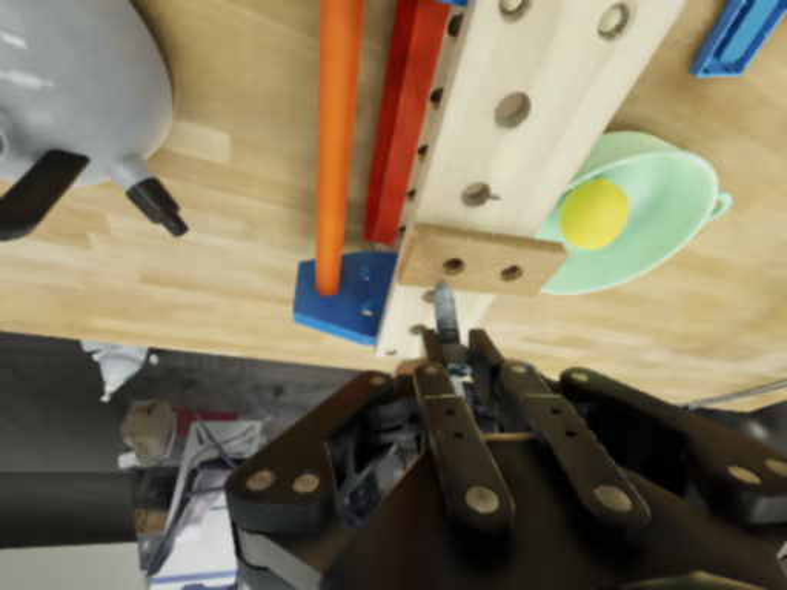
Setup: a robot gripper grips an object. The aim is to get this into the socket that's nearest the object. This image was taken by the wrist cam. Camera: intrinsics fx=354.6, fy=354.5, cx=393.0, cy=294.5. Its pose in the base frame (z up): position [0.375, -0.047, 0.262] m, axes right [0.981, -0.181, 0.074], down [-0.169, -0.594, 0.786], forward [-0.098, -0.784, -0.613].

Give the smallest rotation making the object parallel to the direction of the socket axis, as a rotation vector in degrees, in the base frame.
[1, 3, 0]

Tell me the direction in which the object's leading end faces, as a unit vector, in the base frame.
[0.06, -0.01, -1.00]

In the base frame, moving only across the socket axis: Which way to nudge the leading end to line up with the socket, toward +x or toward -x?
+x

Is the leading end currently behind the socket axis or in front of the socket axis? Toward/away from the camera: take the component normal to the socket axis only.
behind

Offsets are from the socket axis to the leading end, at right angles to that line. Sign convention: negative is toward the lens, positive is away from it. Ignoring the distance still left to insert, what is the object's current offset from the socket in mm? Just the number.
4

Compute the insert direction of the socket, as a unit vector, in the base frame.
[0.00, 0.00, -1.00]

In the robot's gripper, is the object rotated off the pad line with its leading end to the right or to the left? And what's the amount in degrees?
0°

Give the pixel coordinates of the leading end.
(441, 284)

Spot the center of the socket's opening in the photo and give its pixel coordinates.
(452, 267)

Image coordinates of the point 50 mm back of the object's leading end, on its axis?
(452, 367)

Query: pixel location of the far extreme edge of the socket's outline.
(454, 274)

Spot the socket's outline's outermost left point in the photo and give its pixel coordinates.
(441, 269)

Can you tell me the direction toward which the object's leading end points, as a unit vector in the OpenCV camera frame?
[-0.01, -0.79, 0.62]

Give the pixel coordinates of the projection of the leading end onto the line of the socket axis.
(455, 277)

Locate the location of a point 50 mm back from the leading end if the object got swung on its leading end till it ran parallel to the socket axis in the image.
(459, 367)

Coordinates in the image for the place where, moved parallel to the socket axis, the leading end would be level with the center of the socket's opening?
(439, 274)
